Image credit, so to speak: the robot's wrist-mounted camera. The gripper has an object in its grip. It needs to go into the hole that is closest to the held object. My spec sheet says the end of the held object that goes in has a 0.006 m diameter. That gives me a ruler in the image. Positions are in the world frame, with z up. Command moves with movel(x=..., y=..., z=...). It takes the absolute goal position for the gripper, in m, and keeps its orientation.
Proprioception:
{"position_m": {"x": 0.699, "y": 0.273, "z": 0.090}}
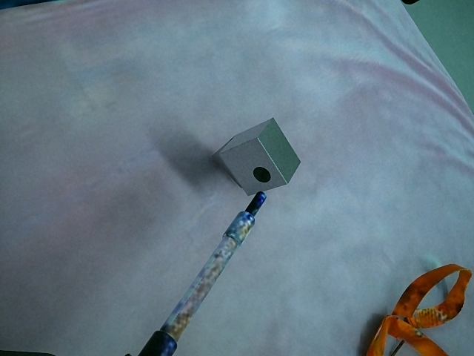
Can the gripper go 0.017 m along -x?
movel(x=0.682, y=0.273, z=0.090)
